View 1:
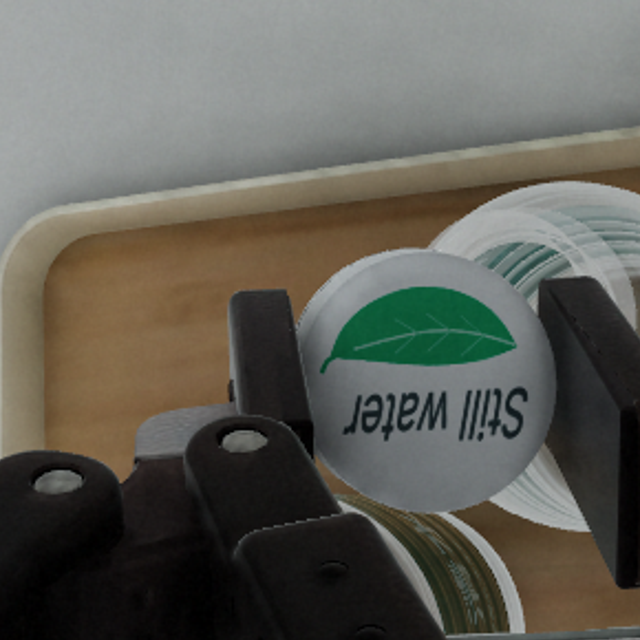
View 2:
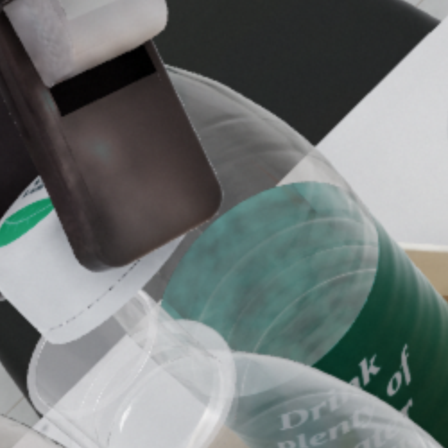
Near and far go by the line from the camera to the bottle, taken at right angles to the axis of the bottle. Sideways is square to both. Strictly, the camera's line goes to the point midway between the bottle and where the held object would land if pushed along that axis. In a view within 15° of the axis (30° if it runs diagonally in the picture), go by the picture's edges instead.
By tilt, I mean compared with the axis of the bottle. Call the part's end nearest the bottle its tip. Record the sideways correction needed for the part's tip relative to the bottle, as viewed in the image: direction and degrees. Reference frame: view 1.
Right, 21°
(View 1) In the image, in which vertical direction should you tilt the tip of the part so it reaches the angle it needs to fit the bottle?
Down
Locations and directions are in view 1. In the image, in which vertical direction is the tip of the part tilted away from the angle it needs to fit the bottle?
Up
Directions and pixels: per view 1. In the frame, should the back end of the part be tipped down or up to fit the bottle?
up
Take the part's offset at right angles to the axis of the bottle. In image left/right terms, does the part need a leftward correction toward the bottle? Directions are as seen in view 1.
No
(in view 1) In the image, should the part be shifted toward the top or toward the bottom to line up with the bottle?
Toward the top
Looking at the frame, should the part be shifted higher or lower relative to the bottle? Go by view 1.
Higher
